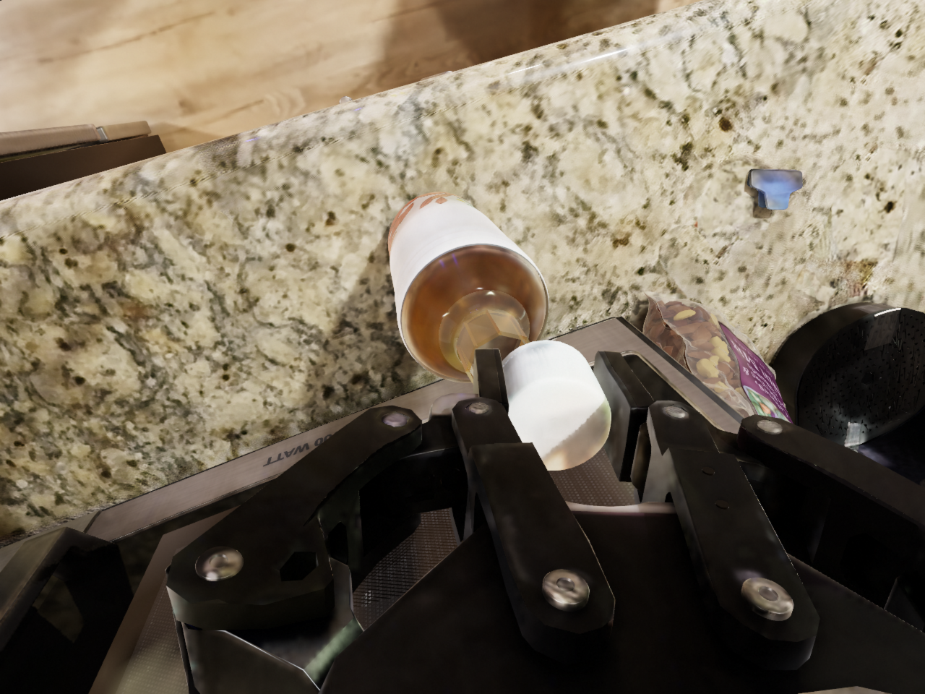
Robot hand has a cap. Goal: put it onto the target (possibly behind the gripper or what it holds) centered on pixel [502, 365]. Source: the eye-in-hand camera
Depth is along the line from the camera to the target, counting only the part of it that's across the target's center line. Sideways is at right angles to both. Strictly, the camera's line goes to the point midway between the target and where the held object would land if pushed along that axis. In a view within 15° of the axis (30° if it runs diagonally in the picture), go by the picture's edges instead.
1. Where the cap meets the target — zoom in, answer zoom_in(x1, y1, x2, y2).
zoom_in(410, 270, 630, 490)
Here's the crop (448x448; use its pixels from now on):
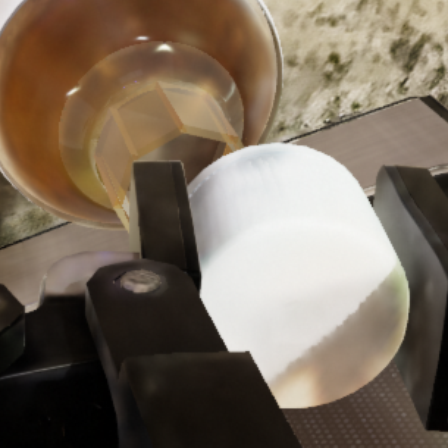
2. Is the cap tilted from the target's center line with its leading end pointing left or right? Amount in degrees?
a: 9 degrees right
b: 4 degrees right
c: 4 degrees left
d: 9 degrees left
a
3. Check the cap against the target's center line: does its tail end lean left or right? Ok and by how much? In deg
9 degrees left
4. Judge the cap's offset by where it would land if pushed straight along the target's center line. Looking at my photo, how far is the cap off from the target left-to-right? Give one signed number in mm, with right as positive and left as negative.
+7.9 mm
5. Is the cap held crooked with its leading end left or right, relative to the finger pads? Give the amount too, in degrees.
0 degrees
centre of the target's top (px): (188, 194)
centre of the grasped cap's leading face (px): (271, 235)
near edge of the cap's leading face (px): (225, 154)
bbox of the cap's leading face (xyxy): [170, 142, 371, 320]
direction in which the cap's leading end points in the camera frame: [0.00, -0.43, 0.90]
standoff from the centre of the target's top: 19.8 mm
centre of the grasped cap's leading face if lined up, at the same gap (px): (218, 250)
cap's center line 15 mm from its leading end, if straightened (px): (302, 284)
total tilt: 9 degrees
